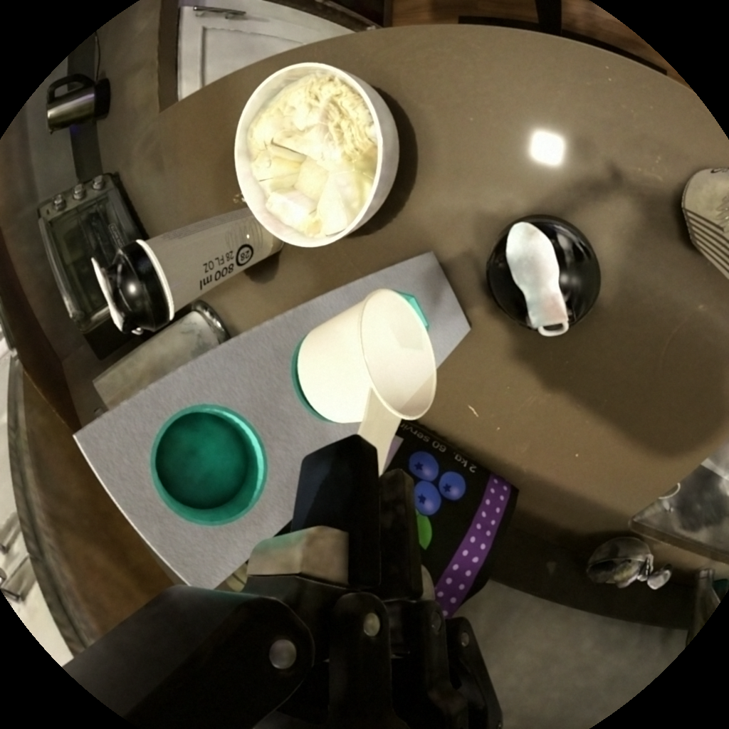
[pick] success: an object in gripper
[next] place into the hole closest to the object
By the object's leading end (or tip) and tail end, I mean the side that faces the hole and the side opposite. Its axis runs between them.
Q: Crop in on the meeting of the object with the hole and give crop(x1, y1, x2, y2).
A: crop(160, 240, 450, 530)
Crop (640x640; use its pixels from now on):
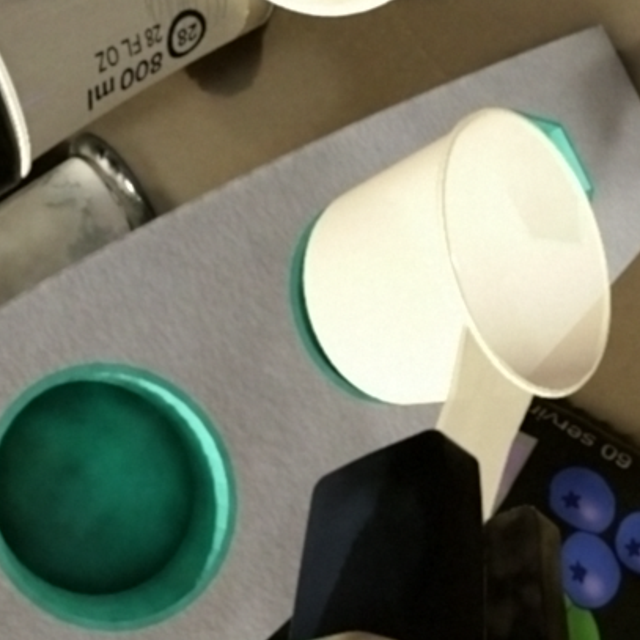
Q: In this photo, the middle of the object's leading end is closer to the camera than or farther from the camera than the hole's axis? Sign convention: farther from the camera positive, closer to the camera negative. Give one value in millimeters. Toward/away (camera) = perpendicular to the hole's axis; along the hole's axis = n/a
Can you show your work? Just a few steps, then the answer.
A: Leading end at (388, 294), hole at (385, 296)
Gap along the axis ≈ 18.9 mm
Pushed straight in, it lands at (339, 310)
Its miss has a component of 47.9 px closer to the camera
Scale that way ≈ 3.55 px/mm
Offset = 47.9 / 3.55 = 13.5 mm
Answer: -13.5
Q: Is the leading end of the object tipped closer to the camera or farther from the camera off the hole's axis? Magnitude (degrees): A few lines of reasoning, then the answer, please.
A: If it were straight, the object would be seen about 37° from end-on
It's seen about 46° from end-on
Its tail end leans 46 - 37 = 9° farther from the camera, so its leading end points closer to the camera
Answer: 9° closer
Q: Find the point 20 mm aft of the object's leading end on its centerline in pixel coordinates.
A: (463, 271)
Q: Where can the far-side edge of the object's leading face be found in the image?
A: (451, 274)
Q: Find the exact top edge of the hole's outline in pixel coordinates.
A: (356, 202)
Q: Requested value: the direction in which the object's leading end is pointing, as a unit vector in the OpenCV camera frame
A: [-0.75, 0.23, 0.62]
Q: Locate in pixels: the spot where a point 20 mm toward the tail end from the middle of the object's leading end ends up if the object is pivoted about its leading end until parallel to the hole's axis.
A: (452, 274)
